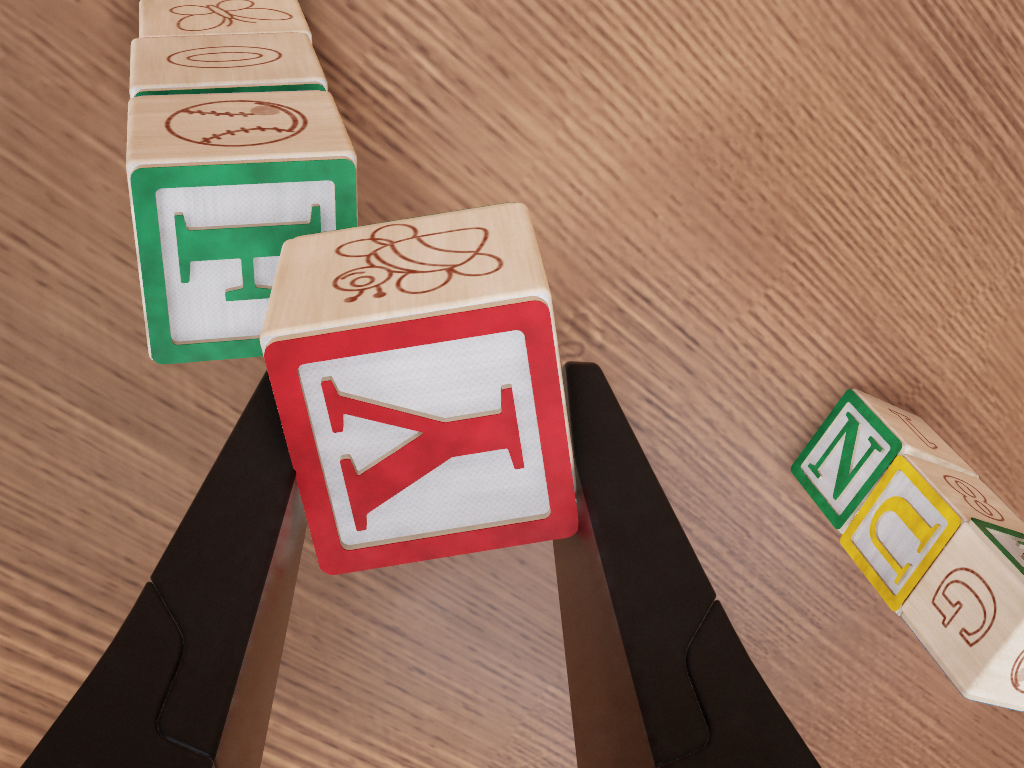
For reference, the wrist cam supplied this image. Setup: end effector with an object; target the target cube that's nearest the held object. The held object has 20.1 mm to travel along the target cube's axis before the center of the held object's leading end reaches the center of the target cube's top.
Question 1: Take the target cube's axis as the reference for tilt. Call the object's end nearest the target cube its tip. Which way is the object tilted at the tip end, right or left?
Right
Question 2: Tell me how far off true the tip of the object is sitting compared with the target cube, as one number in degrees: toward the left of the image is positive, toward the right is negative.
-9°
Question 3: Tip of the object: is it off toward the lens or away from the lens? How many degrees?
Away from the lens, 6°
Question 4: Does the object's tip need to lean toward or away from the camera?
It needs to lean toward the camera.
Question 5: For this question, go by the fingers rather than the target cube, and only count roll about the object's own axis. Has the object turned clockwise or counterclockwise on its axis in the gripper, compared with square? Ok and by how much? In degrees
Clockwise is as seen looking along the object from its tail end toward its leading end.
Counterclockwise, 13°
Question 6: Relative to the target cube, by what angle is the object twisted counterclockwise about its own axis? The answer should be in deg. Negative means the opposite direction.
10
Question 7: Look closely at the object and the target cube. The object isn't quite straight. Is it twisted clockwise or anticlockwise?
anticlockwise
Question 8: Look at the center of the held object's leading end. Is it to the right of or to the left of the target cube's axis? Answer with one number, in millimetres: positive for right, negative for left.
19.2
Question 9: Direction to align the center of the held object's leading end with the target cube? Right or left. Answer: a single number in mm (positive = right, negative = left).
-19.2
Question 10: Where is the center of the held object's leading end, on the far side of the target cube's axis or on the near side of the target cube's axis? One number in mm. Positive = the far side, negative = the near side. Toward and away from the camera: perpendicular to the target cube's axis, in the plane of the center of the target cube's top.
5.0
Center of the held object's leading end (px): (424, 325)
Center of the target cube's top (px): (251, 264)
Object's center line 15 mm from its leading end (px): (426, 380)
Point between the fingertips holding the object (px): (423, 375)
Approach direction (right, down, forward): [-0.25, -0.51, 0.82]
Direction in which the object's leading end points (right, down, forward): [-0.08, -0.46, 0.88]
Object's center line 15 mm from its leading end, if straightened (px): (450, 386)
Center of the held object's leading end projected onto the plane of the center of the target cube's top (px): (396, 258)
